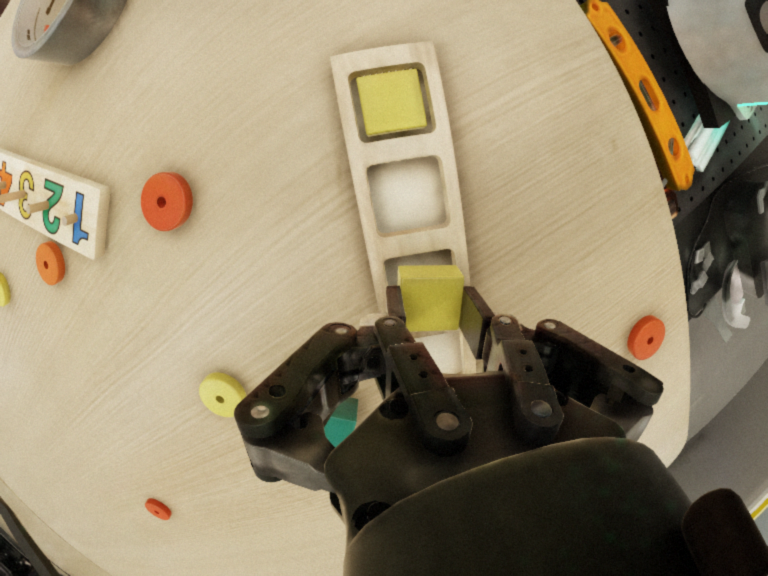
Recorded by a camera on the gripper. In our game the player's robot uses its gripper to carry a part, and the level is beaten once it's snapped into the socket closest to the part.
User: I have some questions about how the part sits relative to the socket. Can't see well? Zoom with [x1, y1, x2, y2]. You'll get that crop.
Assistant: [320, 200, 490, 370]
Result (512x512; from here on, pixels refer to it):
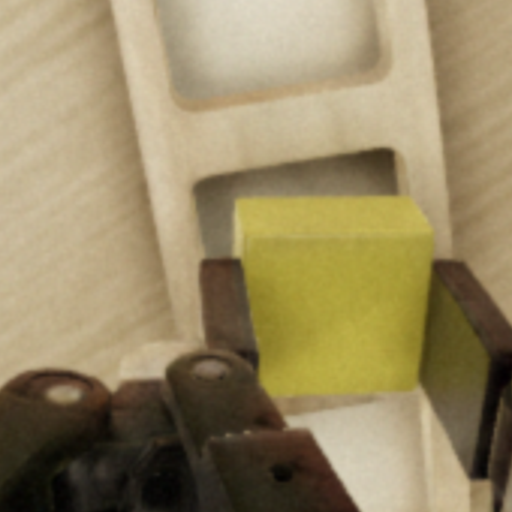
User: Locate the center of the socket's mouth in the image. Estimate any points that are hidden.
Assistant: (310, 263)
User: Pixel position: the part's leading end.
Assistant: (319, 275)
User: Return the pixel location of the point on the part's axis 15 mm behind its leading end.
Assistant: (334, 313)
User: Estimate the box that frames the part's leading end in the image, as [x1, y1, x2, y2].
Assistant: [230, 194, 412, 353]
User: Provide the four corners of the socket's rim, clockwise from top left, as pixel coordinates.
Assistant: (186, 179), (403, 144), (423, 340), (222, 374)
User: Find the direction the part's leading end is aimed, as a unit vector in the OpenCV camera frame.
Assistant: [-0.05, -0.41, 0.91]
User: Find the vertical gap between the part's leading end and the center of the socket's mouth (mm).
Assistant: 5 mm
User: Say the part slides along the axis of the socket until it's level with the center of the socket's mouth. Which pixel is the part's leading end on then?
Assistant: (316, 266)
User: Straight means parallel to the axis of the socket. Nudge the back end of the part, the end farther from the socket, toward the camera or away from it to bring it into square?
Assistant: Toward the camera
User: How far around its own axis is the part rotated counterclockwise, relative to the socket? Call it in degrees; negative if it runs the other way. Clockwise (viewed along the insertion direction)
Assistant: -10.1
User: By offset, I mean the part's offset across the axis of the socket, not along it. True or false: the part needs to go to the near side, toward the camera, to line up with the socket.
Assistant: True
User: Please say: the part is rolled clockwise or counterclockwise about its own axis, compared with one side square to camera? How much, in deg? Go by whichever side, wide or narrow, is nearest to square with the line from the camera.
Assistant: Clockwise, 22.7 degrees
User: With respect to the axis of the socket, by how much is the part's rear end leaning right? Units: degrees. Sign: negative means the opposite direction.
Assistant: 1.2
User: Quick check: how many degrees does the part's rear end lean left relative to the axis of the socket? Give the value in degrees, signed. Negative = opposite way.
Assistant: -1.2
